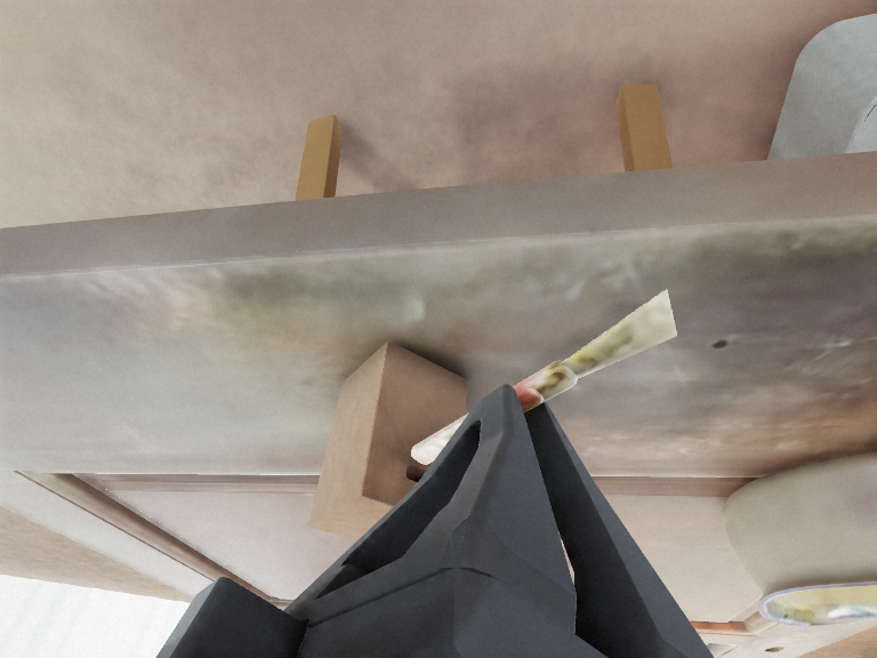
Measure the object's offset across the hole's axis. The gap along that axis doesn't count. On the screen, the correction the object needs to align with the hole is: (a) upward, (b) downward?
(b) downward
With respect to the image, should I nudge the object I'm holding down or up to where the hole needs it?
down
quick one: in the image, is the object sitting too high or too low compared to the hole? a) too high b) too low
a
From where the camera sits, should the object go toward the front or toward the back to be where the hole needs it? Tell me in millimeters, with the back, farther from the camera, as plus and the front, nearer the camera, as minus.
+2.8 mm
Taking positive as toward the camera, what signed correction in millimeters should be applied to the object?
-2.8 mm
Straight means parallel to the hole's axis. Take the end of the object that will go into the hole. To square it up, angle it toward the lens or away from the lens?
Toward the lens
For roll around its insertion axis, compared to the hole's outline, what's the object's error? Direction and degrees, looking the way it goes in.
Clockwise 17°
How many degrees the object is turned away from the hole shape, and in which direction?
17° clockwise
